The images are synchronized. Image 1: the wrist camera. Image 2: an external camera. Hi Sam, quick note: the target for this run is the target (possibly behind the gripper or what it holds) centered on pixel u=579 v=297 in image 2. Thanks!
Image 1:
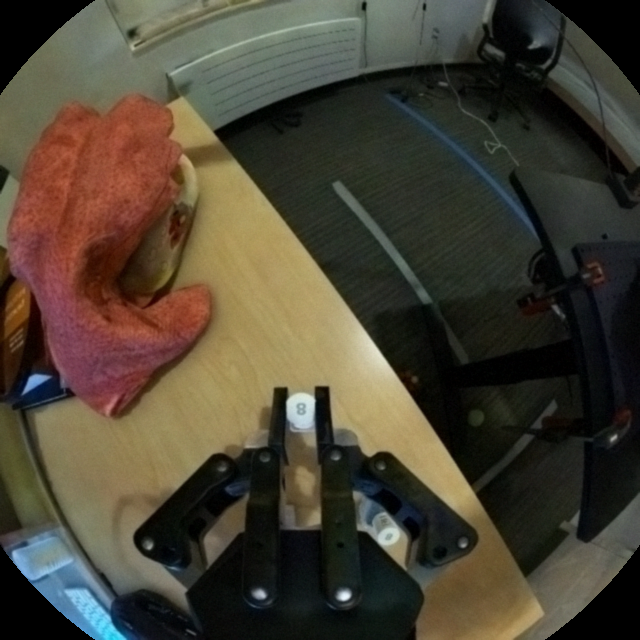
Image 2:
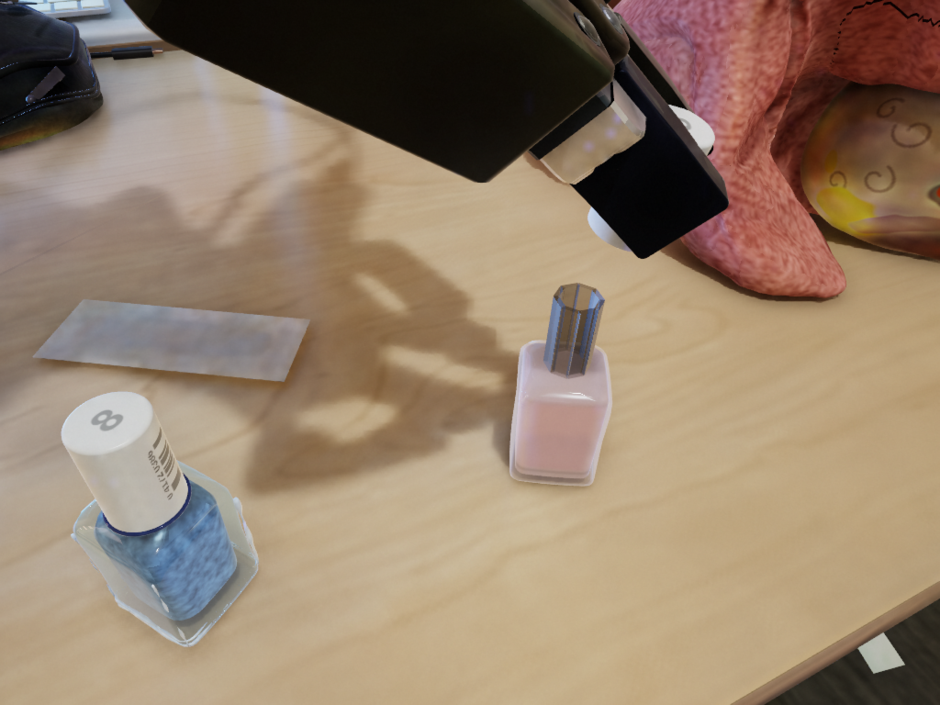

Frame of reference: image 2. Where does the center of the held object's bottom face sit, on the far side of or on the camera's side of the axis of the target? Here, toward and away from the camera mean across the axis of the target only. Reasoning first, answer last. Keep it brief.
Leading end at x=623, y=228, target at x=579, y=297
Gap along the axis ≈ 24.1 mm
Pushed straight on, it lands at x=605, y=308
Its miss has a component of 5.7 px towards the camera
Scale that way ≈ 2.29 px/mm
Offset = 5.7 / 2.29 = 2.5 mm
Answer: camera's side
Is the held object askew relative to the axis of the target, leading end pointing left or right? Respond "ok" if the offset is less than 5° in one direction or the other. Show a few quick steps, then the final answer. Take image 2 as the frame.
Leading end at x=623, y=228
10 mm back along its center line: x=641, y=192
If it were straight, that would be at x=631, y=189
The difference has a component of 9.9 px right
At about 4.54 px/mm, that's 9.9 / 4.54 = 2.2 mm
Its tail end leans asin(2.2 / 10) = 13° that way, so its leading end points left
Answer: left
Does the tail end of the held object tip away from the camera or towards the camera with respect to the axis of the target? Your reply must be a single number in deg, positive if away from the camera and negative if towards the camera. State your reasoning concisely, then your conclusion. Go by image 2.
If it were straight, the held object would be seen about 60° from end-on
It's seen about 59° from end-on
Its tail end leans 60 - 59 = 1° towards the camera, so its leading end points away from the camera
Answer: -1
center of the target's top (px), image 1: x=302, y=419
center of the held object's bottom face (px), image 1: x=303, y=414
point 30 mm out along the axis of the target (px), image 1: x=296, y=427
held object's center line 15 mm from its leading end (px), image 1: x=302, y=411
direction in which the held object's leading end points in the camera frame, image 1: [-0.02, 0.43, 0.90]
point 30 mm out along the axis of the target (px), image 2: x=597, y=196
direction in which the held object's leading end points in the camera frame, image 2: [-0.23, 0.66, 0.72]
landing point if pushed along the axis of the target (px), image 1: x=306, y=410
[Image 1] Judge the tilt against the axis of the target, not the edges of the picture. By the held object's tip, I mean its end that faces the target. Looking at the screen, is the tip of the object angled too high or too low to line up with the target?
Too low
